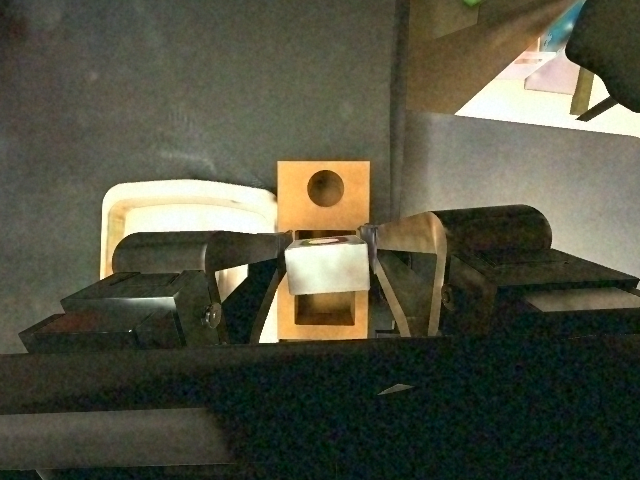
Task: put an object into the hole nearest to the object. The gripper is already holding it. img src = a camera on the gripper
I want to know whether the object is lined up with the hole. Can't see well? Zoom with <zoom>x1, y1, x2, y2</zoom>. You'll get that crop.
<zoom>250, 190, 370, 310</zoom>
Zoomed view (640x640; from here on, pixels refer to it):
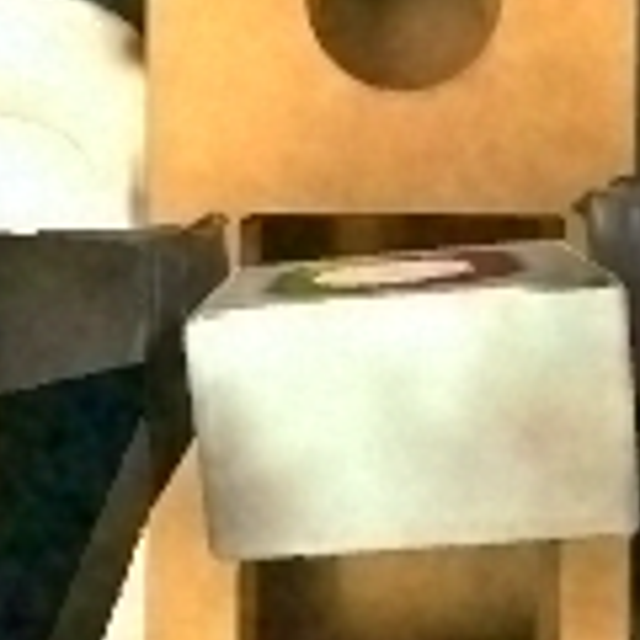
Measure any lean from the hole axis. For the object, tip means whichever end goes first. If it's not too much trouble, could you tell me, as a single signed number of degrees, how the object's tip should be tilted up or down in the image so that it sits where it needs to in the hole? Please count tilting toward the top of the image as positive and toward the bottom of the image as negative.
-6°
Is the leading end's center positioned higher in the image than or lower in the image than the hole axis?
lower
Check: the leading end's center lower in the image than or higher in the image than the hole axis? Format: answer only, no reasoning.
lower
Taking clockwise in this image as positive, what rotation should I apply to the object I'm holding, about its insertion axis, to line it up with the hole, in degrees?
+5°
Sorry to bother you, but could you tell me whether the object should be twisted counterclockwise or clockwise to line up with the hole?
Clockwise
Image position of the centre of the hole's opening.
(401, 311)
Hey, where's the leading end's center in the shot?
(405, 342)
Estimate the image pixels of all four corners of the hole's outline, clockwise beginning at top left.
(238, 212), (565, 214), (563, 410), (237, 408)
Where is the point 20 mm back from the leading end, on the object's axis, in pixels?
(406, 382)
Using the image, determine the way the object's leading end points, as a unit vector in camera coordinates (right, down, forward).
[0.02, -0.13, 0.99]
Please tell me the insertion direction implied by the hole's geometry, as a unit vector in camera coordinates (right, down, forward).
[0.01, -0.03, 1.00]
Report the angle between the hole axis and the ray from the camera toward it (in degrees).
4
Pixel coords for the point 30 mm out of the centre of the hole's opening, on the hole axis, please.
(405, 332)
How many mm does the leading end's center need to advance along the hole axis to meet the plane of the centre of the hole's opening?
Can't tell exactly from nearly end-on: roughly 0 to 12 mm. A side view would settle it.
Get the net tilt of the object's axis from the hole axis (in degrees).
6
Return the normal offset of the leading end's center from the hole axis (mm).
3.0
